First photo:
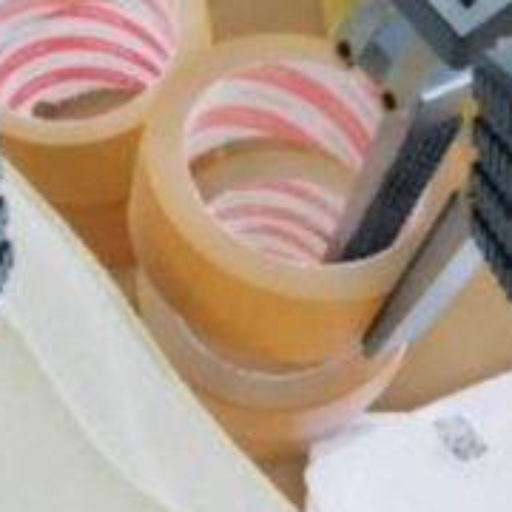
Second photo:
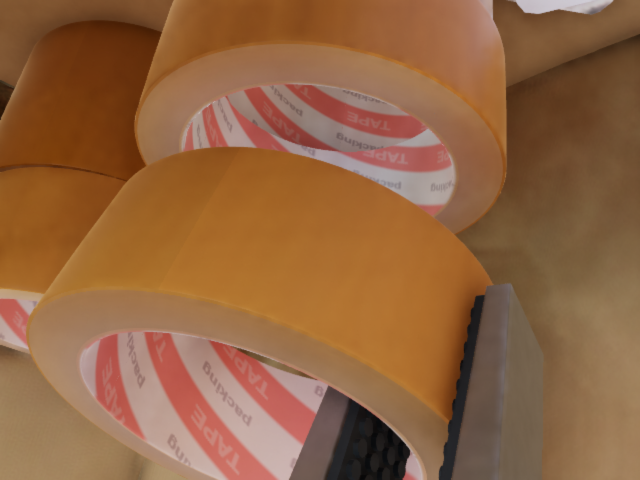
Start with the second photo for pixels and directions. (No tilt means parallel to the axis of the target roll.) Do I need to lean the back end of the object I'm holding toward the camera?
No.

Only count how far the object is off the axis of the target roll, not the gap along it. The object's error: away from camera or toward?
Toward the camera.

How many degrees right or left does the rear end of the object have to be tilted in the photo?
10.8° right.
